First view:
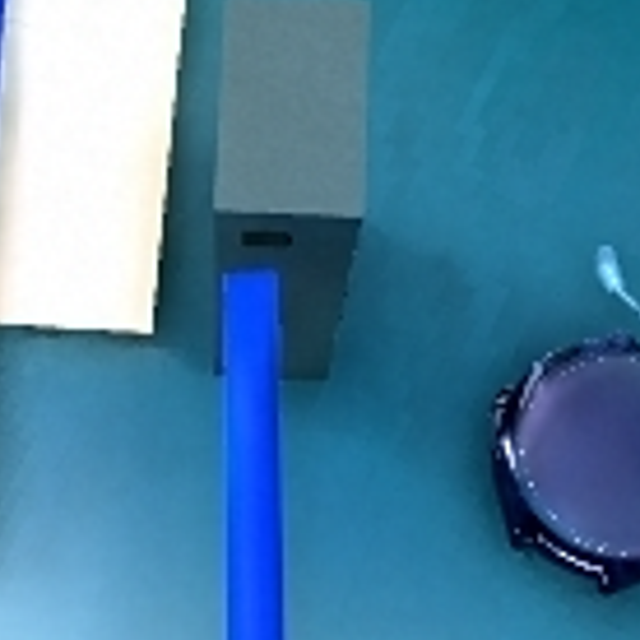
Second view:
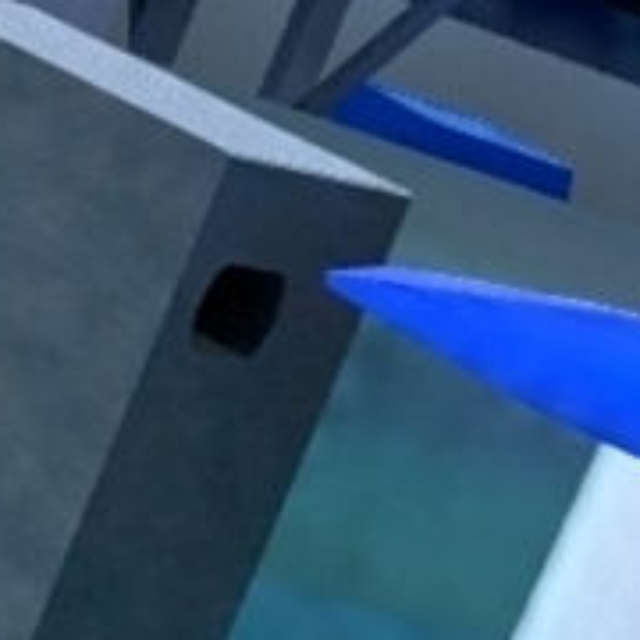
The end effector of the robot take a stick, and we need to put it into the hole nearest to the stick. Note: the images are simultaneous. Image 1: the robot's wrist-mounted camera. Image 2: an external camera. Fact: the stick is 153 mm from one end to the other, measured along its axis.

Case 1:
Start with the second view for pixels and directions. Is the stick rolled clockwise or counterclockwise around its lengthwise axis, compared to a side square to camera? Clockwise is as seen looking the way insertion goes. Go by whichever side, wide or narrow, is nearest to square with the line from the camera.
Counterclockwise
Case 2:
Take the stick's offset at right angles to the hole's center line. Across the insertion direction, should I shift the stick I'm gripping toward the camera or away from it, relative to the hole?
I should shift it away from the camera.
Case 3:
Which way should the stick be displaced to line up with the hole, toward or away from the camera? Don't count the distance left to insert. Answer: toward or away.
away
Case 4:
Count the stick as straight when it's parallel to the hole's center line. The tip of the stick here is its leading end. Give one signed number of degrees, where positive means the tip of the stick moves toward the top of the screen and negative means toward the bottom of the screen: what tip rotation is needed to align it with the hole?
5
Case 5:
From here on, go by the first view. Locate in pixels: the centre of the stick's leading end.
(250, 273)
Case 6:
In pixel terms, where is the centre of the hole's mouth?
(263, 239)
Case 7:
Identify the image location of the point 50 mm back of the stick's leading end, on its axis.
(255, 584)
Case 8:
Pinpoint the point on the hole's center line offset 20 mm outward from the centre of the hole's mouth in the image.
(258, 357)
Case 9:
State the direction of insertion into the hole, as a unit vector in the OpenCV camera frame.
[0.05, -0.97, 0.26]
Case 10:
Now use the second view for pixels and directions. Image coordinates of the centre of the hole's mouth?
(238, 312)
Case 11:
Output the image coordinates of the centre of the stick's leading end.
(355, 273)
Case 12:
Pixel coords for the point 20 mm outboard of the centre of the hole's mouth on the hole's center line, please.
(473, 438)
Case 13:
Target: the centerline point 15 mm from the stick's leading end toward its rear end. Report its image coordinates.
(552, 351)
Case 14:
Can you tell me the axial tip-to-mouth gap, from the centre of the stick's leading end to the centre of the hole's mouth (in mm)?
8 mm
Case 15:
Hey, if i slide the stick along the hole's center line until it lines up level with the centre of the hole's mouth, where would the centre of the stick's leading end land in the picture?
(257, 223)
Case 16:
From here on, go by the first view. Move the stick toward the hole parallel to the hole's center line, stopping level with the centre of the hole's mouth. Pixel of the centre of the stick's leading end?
(253, 222)
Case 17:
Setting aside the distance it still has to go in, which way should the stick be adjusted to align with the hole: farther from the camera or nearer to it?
Farther
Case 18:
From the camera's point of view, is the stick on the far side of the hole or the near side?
The near side
